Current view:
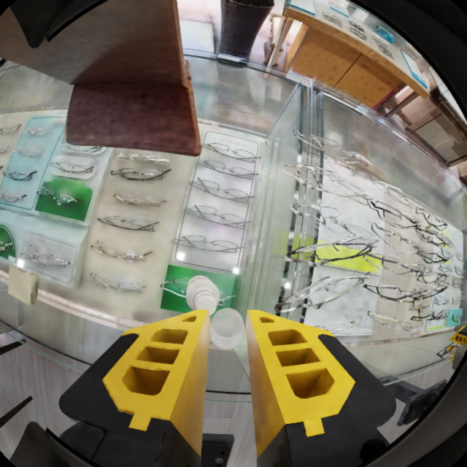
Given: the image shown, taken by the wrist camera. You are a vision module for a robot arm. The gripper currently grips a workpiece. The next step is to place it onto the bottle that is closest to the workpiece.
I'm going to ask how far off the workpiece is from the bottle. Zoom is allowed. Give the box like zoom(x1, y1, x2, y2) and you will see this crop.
zoom(160, 250, 260, 350)
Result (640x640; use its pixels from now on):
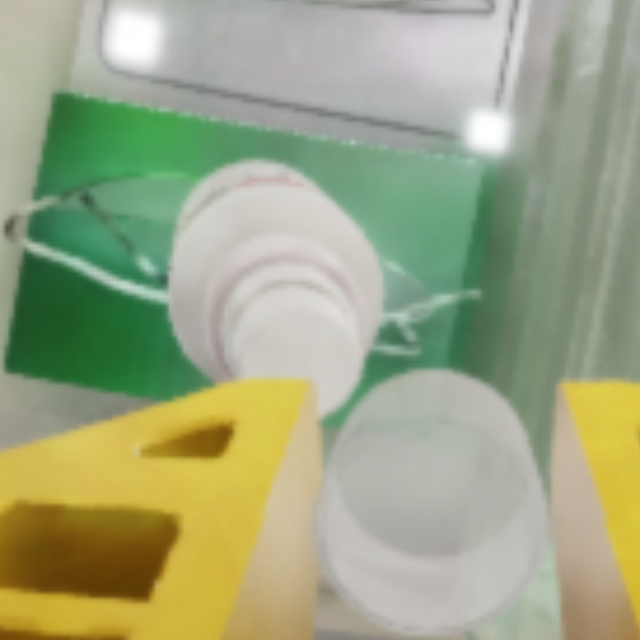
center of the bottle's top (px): (299, 364)
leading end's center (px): (433, 464)
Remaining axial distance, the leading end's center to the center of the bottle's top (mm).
Hard to tell when looking along the axis: probably 23 to 38 mm. A side view would settle it.
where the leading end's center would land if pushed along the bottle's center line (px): (394, 399)
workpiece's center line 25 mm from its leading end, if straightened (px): (489, 558)
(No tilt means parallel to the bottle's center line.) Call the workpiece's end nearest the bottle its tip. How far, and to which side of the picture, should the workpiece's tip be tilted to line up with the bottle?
9° to the left
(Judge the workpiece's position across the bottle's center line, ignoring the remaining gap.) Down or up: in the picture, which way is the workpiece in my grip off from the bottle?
down
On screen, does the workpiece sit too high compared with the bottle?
No
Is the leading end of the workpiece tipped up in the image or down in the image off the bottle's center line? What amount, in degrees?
down, 5°
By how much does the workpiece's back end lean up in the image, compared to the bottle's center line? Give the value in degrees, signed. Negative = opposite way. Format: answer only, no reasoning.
5
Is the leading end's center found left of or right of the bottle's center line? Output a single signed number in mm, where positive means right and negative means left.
9.6
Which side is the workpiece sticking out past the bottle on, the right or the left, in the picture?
right
